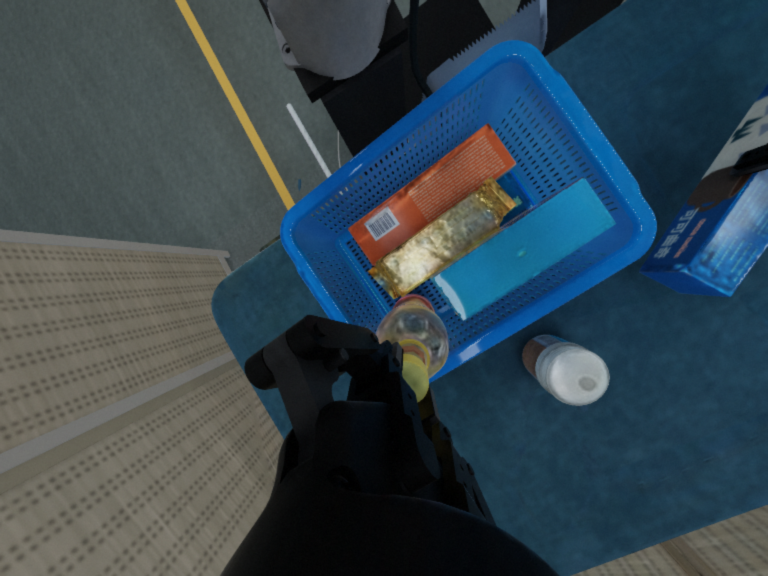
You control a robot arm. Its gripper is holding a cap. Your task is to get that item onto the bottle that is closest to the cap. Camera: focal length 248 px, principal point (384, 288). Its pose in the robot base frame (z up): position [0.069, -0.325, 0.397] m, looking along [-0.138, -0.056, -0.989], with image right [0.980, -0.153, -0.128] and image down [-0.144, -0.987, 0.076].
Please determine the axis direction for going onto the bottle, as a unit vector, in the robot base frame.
[0.00, 0.00, -1.00]
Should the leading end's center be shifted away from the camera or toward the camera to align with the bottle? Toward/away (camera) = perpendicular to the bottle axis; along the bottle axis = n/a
Toward
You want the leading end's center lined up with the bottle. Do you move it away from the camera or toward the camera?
Toward
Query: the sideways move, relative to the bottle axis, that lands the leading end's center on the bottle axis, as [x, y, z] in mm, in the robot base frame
[2.4, 1.1, 0.0]
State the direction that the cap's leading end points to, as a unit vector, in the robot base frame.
[0.01, 0.03, -1.00]
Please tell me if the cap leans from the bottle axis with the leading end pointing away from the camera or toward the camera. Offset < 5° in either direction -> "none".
none
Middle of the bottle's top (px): (409, 365)
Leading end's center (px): (406, 374)
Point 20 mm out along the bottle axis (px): (409, 377)
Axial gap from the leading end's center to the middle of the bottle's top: 12 mm
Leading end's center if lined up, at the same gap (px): (409, 372)
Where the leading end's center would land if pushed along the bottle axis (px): (406, 367)
